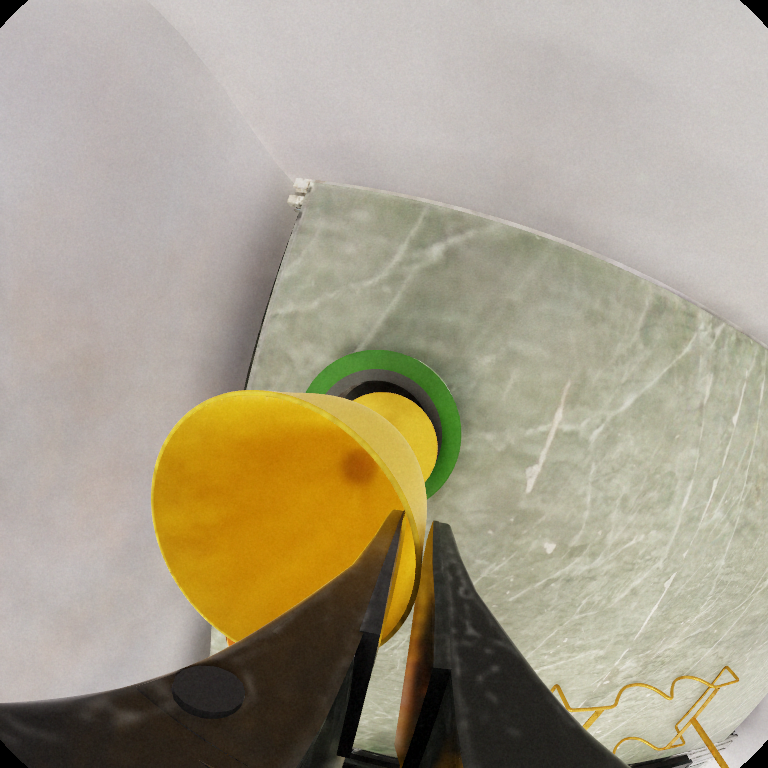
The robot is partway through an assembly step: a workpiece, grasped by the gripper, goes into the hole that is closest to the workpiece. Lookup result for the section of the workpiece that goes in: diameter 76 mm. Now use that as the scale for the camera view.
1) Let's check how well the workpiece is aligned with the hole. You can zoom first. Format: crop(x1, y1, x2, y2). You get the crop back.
crop(160, 310, 490, 640)
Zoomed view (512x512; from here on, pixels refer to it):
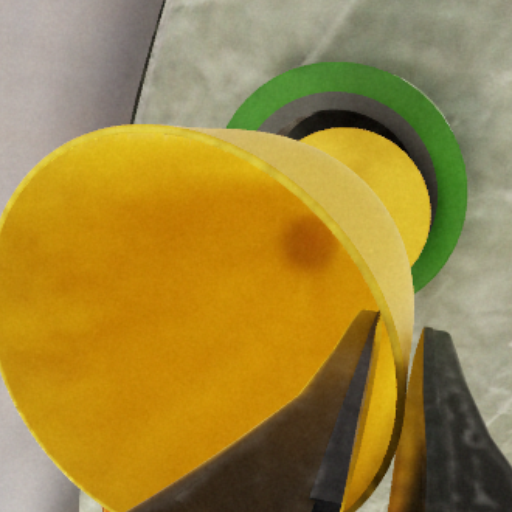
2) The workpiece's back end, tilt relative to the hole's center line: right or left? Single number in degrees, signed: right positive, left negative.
-2
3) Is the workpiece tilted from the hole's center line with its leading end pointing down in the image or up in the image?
Down
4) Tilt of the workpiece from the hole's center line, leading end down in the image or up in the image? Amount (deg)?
Down, 3°
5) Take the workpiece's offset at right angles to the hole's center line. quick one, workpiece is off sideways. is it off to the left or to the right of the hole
to the right
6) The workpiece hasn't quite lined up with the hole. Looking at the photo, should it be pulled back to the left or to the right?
It should be pulled back to the left.
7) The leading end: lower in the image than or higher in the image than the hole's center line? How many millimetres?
Lower, 6.0 mm
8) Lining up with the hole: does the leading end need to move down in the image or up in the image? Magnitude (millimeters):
Up, 6.0 mm
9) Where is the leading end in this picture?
(345, 212)
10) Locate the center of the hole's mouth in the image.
(334, 194)
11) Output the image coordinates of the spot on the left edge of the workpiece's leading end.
(264, 208)
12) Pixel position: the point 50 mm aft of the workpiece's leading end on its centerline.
(318, 235)
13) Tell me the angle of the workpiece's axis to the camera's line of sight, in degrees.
15°
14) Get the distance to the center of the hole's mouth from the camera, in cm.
26.2 cm
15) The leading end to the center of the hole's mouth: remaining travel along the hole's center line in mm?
Unclear from nearly end-on: about 8 to 35 mm. A side view would settle it.
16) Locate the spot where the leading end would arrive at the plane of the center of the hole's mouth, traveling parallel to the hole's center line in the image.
(348, 207)
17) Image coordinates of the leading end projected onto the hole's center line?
(330, 198)
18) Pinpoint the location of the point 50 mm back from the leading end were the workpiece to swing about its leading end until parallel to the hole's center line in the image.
(323, 242)
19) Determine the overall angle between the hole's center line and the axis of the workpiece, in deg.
4°
